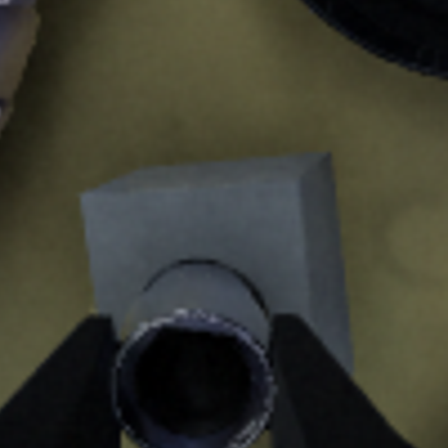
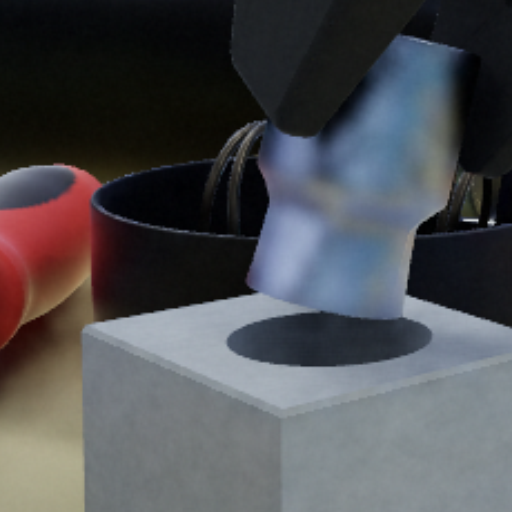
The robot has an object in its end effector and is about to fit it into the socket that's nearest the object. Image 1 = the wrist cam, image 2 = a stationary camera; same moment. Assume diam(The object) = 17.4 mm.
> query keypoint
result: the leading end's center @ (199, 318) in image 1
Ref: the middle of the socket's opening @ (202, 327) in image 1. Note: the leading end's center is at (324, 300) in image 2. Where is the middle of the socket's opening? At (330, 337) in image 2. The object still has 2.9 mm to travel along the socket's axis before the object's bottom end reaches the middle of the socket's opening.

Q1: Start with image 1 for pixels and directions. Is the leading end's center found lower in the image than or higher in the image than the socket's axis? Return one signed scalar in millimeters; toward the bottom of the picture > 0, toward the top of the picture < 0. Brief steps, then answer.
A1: Leading end at (199, 318), socket at (202, 327)
Gap along the axis ≈ 2.9 mm
Pushed straight in, it lands at (205, 311)
Its miss has a component of 15.8 px toward the top of the picture
Scale that way ≈ 7.51 px/mm
Offset = 15.8 / 7.51 = 2.1 mm
So: -2.1
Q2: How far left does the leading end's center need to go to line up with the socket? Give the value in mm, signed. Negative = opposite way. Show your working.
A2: Leading end at (199, 318), socket at (202, 327)
Gap along the axis ≈ 2.9 mm
Pushed straight in, it lands at (205, 311)
Its miss has a component of 3.5 px right
Scale that way ≈ 7.57 px/mm
Offset = 3.5 / 7.57 = 0.5 mm
So: 0.5
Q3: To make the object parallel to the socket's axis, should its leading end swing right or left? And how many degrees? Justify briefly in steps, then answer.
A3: Leading end at (199, 318)
20 mm back along its center line: (193, 374)
If it were straight, that would be at (146, 369)
The difference has a component of 45.6 px right
At about 8.93 px/mm, that's 45.6 / 8.93 = 5.1 mm
Its rear end leans asin(5.1 / 20) = 15° that way, so its leading end points left
So: right, 15 degrees
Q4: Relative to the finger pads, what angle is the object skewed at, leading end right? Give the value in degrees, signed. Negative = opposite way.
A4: 1
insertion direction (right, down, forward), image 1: [0.21, -0.13, 0.97]
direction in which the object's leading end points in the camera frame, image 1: [-0.05, -0.15, 0.99]
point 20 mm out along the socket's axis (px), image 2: (331, 115)
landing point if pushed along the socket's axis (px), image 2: (324, 331)
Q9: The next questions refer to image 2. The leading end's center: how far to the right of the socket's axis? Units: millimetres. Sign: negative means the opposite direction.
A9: -0.6
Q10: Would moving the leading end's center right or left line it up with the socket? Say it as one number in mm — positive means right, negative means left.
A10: 0.6
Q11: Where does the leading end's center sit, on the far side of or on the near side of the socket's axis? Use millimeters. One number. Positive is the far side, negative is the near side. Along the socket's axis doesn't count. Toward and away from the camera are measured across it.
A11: 2.1
